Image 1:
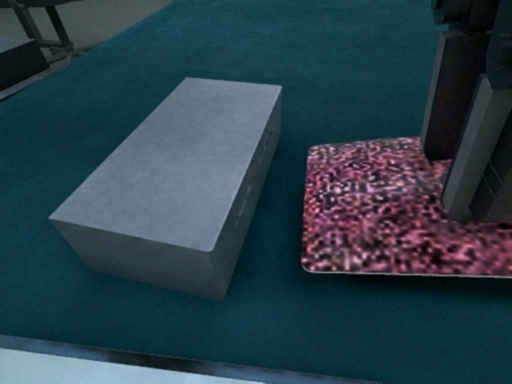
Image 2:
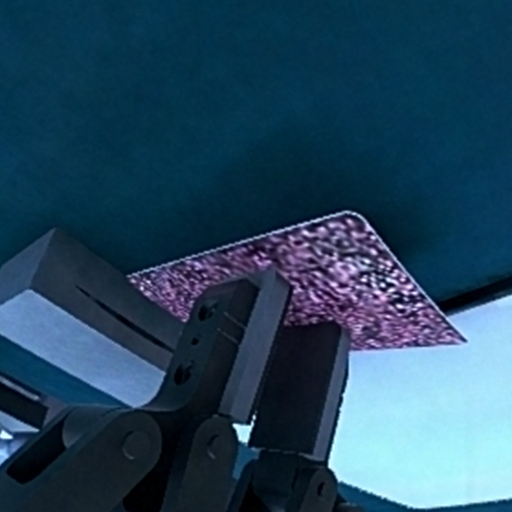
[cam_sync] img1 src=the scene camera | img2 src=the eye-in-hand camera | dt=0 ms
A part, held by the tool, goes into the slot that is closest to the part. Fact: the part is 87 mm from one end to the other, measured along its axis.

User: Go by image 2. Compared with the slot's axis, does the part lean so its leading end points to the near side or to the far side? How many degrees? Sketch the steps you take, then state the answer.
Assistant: If it were straight, the part would be seen about 47° from end-on
It's seen about 36° from end-on
Its rear end leans 47 - 36 = 11° to the near side, so its leading end points to the far side
Answer: Far side, 11 degrees

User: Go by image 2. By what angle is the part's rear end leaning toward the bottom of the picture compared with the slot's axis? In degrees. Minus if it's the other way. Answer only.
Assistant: 5

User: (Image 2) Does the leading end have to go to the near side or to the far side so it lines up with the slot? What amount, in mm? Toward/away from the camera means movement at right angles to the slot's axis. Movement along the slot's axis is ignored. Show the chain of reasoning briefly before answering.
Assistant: Image 2: leading end at (189, 322), slot at (138, 330)
Image 1: leading end at (305, 194), slot at (258, 165)
Let g be the gap along the axis, d the offset away from image 2's camera, and s the offset downward in image 2
s ≈ 2.5 mm
In image 2 it looks 17.4 mm out along the axis: 0.66 g + 0.75 d - 0.01 s = 17.4
In image 1 it looks 16.8 mm out along the axis: 0.98 g - 0.03 d - 0.2 s = 16.8
Solving: g = 17.9 mm, d = 7.5 mm
Answer: Near side, 7.5 mm
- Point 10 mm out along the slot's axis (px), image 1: (286, 169)
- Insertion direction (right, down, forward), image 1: [-0.97, -0.16, 0.19]
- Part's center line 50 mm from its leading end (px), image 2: (299, 307)
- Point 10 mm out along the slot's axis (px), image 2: (156, 324)
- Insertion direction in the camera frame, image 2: [-0.76, 0.23, 0.60]
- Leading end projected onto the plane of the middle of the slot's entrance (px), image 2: (155, 332)
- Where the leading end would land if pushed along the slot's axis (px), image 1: (253, 185)

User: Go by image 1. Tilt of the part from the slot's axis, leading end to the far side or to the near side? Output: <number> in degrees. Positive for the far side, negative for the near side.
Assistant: 4

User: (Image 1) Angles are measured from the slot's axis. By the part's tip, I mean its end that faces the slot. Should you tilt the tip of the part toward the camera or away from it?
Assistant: toward
